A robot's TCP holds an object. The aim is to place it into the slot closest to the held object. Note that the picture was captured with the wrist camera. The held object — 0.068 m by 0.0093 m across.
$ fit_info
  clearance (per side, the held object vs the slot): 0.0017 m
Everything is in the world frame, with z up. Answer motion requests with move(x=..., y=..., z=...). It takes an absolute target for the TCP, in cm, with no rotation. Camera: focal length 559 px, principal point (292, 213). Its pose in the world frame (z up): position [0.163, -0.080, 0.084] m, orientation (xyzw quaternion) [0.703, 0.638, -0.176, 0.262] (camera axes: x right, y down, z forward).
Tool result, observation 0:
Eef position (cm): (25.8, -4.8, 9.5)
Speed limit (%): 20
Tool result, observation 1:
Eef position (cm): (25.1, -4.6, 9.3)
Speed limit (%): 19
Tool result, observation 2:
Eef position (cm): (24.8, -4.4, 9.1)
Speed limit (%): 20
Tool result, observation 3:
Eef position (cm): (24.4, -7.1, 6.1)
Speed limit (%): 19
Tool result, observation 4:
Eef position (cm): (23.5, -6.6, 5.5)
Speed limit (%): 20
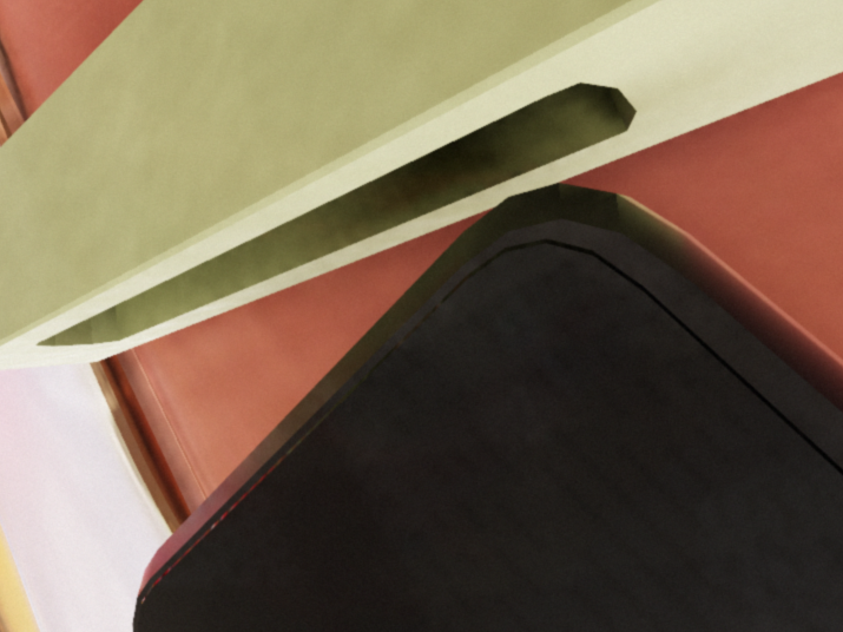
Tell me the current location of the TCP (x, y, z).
(23.5, -6.6, 5.5)
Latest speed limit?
20%
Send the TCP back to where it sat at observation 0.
move(x=25.8, y=-4.8, z=9.5)
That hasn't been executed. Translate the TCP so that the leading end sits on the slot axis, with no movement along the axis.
move(x=23.5, y=-6.7, z=5.6)
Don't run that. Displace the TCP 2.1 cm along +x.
move(x=25.6, y=-6.6, z=5.5)
